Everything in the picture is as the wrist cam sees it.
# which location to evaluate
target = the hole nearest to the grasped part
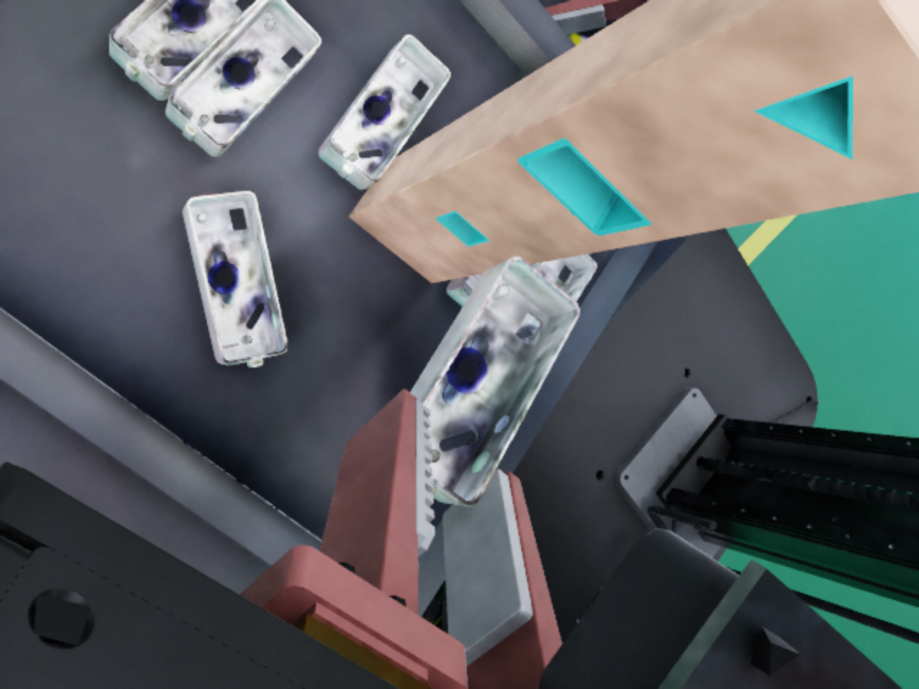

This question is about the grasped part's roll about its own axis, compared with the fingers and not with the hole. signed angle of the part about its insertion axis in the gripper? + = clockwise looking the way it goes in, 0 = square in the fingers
-7°
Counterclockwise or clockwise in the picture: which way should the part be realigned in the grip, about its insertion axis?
clockwise
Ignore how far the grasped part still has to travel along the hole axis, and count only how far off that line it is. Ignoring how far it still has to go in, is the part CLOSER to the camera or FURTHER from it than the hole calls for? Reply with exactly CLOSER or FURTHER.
FURTHER
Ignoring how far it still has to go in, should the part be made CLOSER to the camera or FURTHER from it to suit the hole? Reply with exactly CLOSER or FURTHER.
CLOSER
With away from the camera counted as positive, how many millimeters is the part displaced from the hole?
14.1 mm
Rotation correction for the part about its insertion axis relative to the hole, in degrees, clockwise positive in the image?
+7
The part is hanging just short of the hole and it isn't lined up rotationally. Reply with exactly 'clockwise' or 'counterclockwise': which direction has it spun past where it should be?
counterclockwise
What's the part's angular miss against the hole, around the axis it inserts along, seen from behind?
7 degrees counterclockwise
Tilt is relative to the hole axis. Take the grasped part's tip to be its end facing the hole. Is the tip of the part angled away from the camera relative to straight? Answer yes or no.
yes
